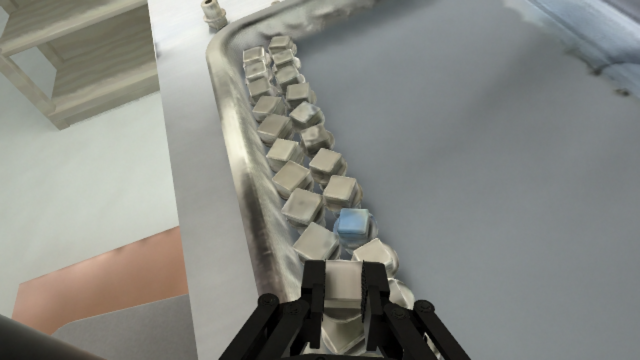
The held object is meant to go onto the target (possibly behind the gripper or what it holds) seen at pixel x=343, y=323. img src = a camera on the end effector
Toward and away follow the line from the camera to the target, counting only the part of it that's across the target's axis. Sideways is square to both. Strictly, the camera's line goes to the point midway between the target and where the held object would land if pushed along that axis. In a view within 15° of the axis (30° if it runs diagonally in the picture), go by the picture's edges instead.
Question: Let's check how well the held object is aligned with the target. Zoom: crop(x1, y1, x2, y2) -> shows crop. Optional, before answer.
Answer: crop(270, 220, 410, 360)
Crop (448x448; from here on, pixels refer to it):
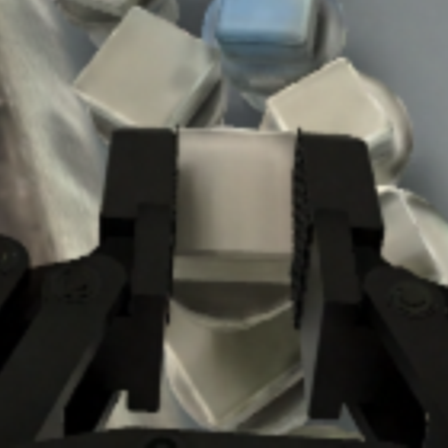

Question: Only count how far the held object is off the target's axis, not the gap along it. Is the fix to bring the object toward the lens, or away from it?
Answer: Toward the lens, 3 mm.

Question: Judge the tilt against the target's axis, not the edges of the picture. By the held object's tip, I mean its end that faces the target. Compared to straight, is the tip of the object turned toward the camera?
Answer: No

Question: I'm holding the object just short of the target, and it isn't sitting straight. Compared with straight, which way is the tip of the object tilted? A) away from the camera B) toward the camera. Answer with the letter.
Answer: A

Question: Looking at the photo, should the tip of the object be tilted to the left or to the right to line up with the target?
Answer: To the right.

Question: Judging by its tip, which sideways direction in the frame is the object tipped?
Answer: Left
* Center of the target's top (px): (234, 330)
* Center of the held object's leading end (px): (223, 266)
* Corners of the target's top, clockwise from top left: (142, 314), (252, 237), (330, 345), (215, 430)
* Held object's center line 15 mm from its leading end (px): (228, 228)
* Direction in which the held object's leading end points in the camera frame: [-0.01, 0.60, 0.80]
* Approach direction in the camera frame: [0.21, 0.61, 0.77]
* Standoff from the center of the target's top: 1.5 cm
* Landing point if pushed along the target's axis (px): (240, 302)
